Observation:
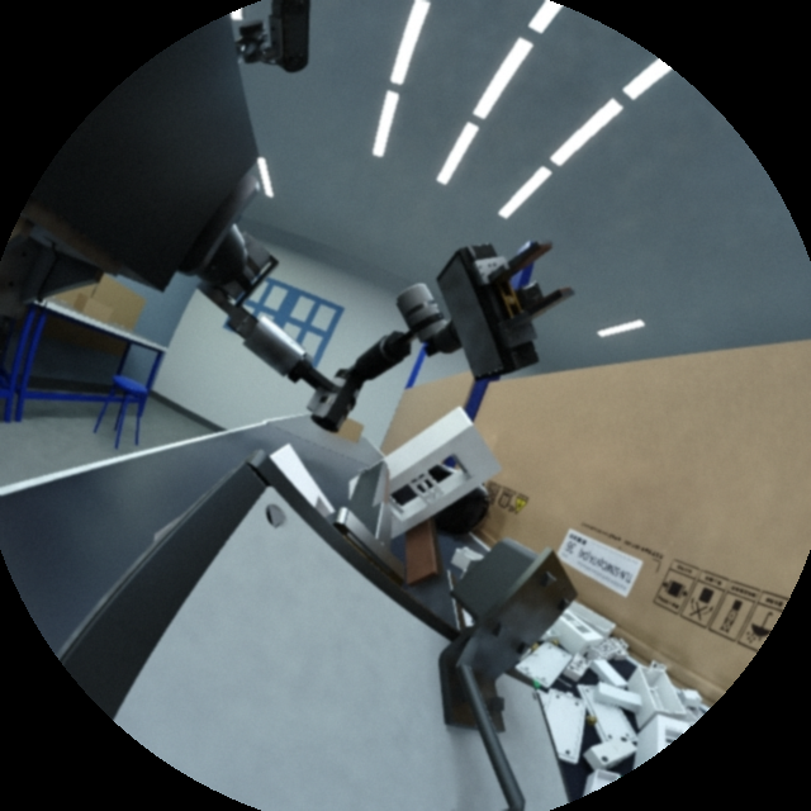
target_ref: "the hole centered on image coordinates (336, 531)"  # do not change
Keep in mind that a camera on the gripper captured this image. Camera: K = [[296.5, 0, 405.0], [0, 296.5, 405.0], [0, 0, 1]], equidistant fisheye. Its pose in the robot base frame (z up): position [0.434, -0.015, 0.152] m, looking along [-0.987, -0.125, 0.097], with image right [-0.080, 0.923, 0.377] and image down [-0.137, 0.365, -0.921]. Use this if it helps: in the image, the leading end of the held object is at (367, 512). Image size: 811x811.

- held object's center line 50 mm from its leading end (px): (440, 467)
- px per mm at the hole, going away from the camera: 0.6
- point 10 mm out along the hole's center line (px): (351, 522)
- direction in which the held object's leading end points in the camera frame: [-0.81, 0.58, 0.12]
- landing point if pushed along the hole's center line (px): (342, 527)
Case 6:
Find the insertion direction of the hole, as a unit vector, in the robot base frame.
[0.10, -0.57, -0.81]
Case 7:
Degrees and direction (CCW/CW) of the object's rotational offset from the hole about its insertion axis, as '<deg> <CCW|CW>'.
13 CCW
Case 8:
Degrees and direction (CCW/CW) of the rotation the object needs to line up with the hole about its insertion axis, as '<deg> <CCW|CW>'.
13 CW
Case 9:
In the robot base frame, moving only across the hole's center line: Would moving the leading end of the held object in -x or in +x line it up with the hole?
+x
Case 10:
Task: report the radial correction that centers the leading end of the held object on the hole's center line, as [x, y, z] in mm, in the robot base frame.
[14.6, -0.2, 1.9]
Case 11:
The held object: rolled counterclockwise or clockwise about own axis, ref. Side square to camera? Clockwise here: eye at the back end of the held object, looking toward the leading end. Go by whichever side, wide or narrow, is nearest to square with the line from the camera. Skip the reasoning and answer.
counterclockwise
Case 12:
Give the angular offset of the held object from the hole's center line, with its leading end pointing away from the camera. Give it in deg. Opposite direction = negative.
13
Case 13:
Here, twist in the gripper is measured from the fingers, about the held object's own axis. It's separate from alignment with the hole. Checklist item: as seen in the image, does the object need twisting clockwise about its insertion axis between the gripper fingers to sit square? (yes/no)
Yes
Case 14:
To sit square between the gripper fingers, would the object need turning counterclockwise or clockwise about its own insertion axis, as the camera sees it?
Clockwise
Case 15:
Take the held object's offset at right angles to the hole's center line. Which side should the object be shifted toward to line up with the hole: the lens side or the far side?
the lens side
